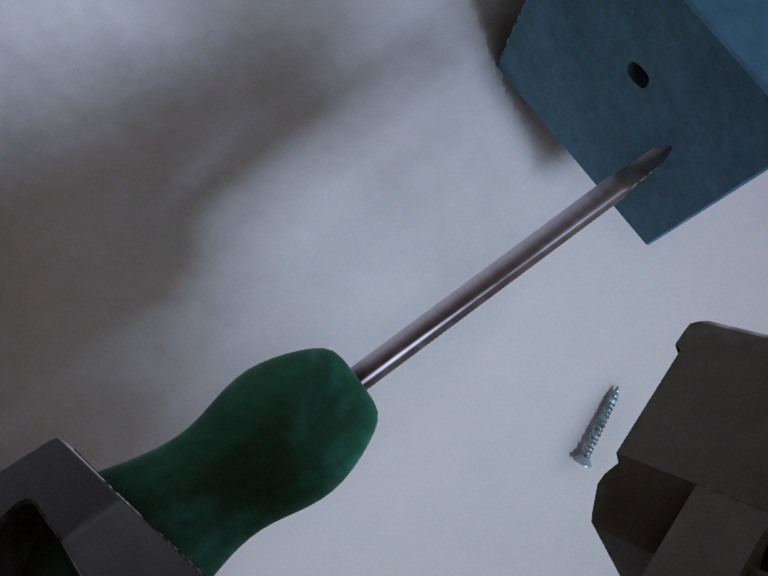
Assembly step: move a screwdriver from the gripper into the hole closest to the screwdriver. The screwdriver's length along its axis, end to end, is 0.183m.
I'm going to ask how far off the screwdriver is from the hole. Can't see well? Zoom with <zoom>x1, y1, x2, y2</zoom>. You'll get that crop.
<zoom>498, 10, 768, 280</zoom>
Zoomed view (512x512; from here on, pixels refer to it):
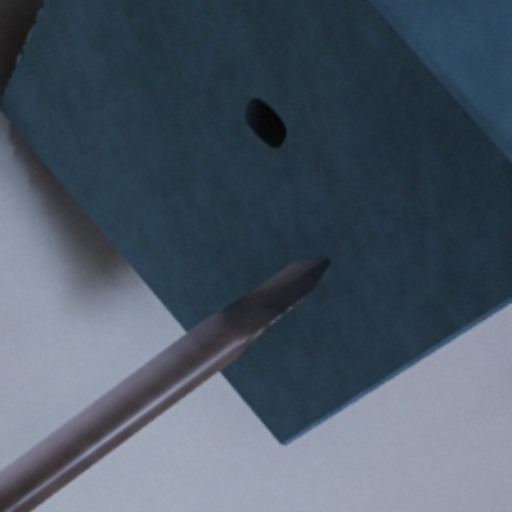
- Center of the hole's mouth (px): (265, 123)
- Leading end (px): (327, 259)
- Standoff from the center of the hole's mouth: 5.2 mm
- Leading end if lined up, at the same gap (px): (228, 151)

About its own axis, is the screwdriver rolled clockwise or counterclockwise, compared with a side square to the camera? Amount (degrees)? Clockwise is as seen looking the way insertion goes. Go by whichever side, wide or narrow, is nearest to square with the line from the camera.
Counterclockwise, 4.1 degrees

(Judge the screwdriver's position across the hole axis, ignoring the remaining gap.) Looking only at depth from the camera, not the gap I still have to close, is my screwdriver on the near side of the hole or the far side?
It's on the near side.

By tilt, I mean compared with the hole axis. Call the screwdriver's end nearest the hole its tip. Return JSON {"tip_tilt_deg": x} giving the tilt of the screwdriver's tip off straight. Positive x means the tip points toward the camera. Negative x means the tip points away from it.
{"tip_tilt_deg": 2.1}

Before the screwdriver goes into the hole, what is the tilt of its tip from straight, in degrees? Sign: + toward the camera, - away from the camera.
+2.1°
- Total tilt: 2.5 degrees
